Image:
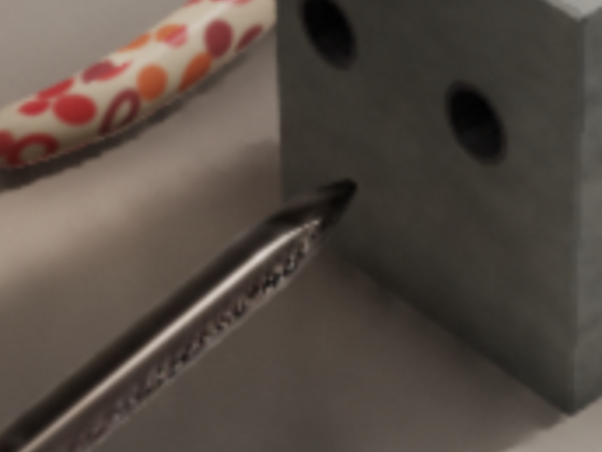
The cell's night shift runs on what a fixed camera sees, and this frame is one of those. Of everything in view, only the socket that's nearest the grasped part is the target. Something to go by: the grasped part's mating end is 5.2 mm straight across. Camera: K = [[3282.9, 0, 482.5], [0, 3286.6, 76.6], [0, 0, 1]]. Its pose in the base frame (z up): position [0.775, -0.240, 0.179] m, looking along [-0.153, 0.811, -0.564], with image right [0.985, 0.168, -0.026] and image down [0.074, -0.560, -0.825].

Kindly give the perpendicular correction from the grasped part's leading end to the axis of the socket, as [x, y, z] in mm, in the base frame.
[0.8, -0.6, 0.2]

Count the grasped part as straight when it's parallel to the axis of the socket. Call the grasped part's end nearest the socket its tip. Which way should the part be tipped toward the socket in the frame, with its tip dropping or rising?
dropping

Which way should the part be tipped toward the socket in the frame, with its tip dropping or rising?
dropping

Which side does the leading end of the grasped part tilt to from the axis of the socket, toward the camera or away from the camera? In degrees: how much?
Away, 12°

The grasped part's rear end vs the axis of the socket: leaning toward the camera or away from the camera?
Toward

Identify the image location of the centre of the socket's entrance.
(475, 123)

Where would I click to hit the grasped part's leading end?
(351, 186)

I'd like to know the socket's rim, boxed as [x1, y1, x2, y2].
[449, 89, 501, 158]

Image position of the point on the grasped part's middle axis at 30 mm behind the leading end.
(117, 381)

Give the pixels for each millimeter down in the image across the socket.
12.3

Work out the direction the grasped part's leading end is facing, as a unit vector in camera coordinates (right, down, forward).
[0.54, -0.45, 0.71]

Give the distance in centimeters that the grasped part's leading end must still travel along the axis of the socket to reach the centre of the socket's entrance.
1.27 cm

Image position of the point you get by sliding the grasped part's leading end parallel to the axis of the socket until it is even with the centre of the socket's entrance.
(467, 120)

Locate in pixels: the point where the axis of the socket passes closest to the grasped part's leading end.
(359, 189)
